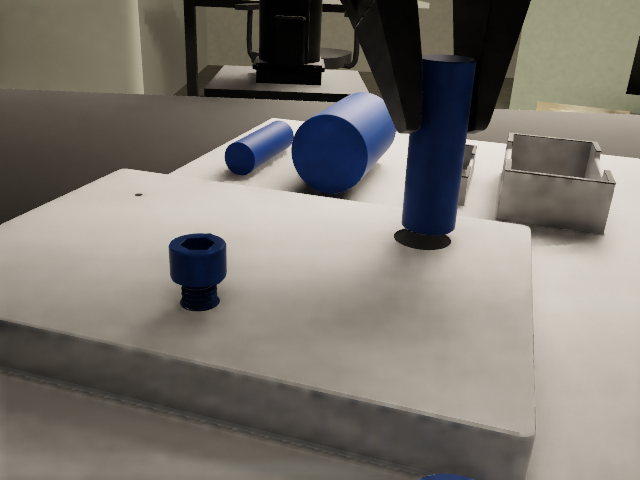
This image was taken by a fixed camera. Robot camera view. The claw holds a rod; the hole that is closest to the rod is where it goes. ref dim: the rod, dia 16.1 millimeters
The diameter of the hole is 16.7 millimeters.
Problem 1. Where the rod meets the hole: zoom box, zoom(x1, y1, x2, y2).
zoom(310, 40, 560, 290)
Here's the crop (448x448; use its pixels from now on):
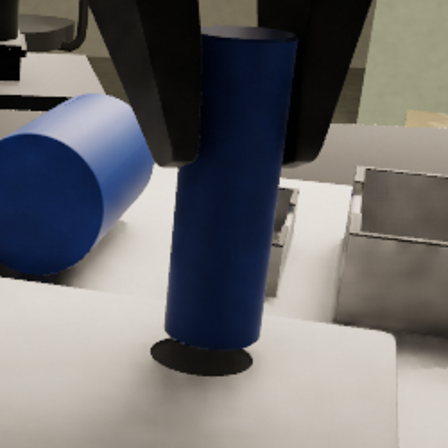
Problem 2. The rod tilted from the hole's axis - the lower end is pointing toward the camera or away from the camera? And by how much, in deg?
0°
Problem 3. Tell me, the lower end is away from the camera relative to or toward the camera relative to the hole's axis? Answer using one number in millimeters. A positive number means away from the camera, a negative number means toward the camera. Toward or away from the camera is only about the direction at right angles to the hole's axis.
3.4
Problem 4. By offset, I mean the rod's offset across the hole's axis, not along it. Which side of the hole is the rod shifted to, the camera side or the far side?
The far side, 3.4 mm.
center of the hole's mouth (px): (201, 354)
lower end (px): (211, 333)
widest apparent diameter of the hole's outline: 102 px
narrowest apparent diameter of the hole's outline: 38 px
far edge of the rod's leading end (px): (213, 316)
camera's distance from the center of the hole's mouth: 18.8 cm
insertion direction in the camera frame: [-0.04, 0.92, 0.40]
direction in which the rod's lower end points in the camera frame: [-0.03, 0.92, 0.40]
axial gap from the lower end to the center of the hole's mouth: 2.7 mm
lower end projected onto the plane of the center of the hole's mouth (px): (209, 348)
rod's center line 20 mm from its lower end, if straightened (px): (225, 218)
